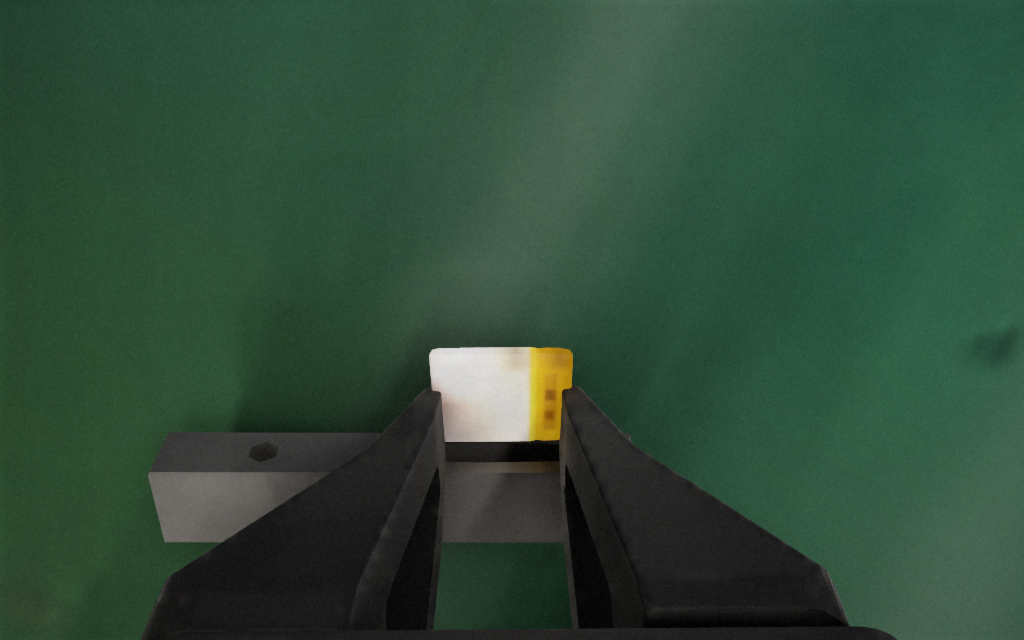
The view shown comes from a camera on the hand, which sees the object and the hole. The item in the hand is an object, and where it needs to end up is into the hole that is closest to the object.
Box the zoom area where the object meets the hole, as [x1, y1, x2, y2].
[390, 260, 650, 520]
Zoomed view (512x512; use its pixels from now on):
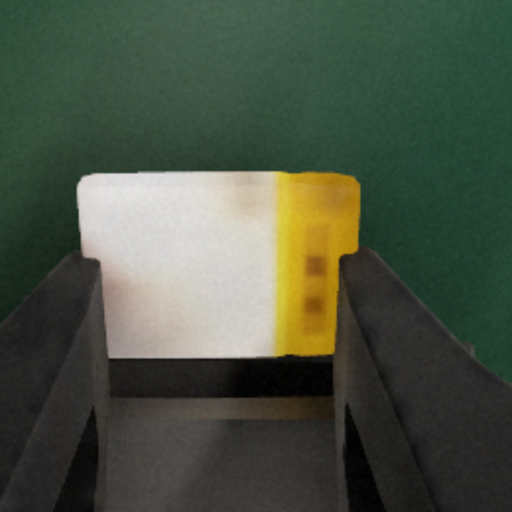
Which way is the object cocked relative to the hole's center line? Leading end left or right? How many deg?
Right, 1°
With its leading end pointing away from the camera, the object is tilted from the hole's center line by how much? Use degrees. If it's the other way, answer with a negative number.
10
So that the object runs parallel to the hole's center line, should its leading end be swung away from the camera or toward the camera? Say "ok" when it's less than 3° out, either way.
Toward
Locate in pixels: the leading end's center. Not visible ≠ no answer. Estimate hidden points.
[221, 351]
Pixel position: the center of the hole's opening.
[216, 379]
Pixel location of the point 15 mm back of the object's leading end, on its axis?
[219, 236]
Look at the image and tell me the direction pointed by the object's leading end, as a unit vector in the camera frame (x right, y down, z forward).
[0.01, 0.75, 0.67]
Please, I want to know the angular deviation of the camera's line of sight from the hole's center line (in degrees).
51°
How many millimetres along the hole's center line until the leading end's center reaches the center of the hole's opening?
3.0 mm
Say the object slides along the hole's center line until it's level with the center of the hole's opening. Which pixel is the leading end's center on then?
[221, 377]
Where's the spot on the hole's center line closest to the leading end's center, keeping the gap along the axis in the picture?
[216, 353]
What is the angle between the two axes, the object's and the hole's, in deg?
10°
